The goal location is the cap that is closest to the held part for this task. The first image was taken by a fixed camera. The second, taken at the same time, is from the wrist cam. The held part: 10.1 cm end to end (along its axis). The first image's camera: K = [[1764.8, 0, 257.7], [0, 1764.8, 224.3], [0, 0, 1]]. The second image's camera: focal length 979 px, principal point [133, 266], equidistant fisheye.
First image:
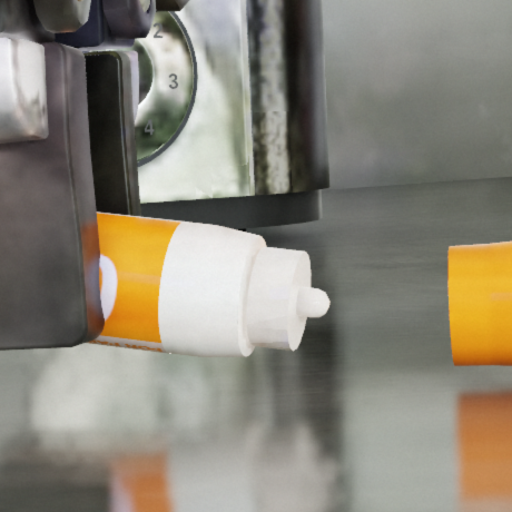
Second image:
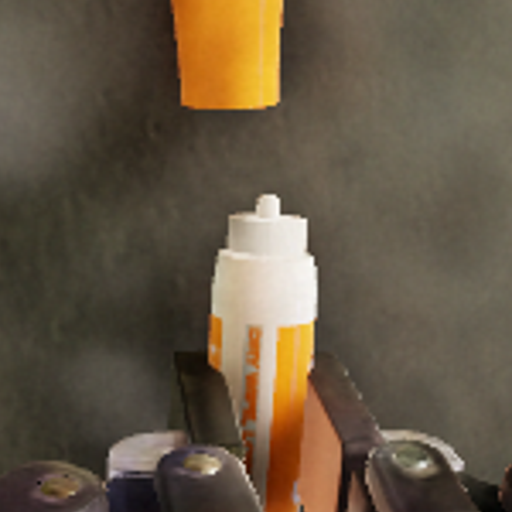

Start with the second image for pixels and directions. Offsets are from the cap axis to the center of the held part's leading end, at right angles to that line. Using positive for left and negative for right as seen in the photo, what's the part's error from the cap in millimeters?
-6.2 mm
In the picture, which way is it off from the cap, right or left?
right
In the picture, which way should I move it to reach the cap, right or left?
left
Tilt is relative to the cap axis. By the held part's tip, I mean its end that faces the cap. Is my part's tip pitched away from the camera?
Yes.
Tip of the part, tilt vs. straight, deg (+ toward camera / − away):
-9°
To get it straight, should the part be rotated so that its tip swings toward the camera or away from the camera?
Toward the camera
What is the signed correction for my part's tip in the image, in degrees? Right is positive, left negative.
-3°
